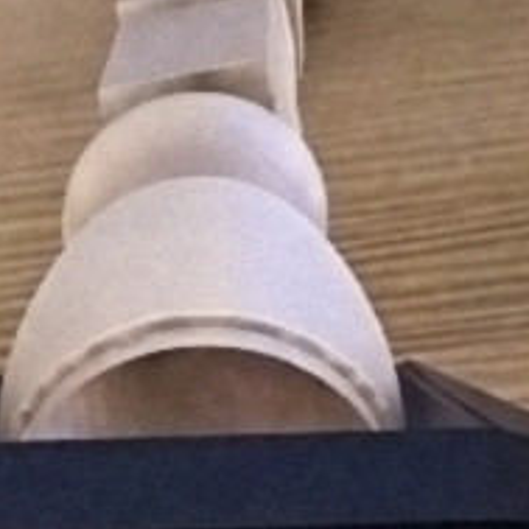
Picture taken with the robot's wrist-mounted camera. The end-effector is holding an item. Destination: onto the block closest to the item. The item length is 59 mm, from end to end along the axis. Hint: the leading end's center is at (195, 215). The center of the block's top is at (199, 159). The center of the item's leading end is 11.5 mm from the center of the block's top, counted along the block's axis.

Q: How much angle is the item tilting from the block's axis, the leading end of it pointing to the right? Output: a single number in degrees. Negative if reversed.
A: -5
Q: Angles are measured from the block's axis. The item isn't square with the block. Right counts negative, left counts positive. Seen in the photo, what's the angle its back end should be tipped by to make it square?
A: 5°
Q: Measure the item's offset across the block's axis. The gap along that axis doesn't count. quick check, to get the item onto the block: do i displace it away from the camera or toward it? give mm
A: toward the camera, 2.6 mm
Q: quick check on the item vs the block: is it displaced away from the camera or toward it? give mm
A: away from the camera, 2.6 mm
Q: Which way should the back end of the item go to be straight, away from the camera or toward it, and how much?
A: Away from the camera, 2 degrees.
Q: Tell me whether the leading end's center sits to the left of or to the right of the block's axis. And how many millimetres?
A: right, 0.4 mm
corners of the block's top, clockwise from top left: (92, 93), (266, 59), (306, 225), (135, 256)
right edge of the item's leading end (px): (326, 226)
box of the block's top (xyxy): [92, 59, 306, 256]
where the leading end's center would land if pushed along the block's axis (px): (200, 174)
